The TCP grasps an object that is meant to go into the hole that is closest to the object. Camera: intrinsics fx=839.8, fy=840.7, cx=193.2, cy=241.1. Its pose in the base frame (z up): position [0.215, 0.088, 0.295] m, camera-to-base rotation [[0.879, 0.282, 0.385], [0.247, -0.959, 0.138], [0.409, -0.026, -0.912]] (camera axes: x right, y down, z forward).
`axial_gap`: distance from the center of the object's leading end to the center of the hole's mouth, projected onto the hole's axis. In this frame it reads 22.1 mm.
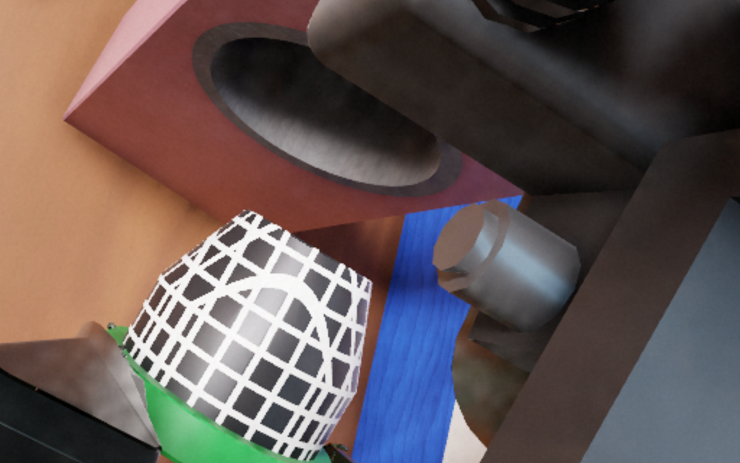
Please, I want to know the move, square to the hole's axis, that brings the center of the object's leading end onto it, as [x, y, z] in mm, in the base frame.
[-6.9, 1.8, -4.1]

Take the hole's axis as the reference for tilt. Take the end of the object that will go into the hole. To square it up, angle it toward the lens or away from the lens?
Away from the lens

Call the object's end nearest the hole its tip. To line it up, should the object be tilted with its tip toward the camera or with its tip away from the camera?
Tilt it 16.7° with its tip away from the camera.

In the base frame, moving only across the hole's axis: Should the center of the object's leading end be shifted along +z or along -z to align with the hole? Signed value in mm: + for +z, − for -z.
-4

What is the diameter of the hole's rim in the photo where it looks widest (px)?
251 px

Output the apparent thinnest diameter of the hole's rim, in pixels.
108 px

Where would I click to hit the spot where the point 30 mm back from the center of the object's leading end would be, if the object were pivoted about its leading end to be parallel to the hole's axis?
(229, 403)

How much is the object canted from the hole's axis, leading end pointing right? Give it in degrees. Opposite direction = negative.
3.7

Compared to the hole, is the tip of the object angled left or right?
Right.

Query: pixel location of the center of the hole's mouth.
(320, 118)

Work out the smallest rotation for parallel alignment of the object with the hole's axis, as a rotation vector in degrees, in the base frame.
[-16, 4, -4]

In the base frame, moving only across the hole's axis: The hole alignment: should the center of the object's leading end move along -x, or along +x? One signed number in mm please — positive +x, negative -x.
-7

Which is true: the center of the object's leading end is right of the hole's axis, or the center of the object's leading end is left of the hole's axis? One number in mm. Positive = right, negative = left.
8

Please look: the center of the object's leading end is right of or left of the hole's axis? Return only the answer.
Right

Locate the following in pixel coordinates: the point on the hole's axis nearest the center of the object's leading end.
(265, 223)

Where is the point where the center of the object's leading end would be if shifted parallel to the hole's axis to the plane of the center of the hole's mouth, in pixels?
(363, 137)

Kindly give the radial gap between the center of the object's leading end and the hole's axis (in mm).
8 mm
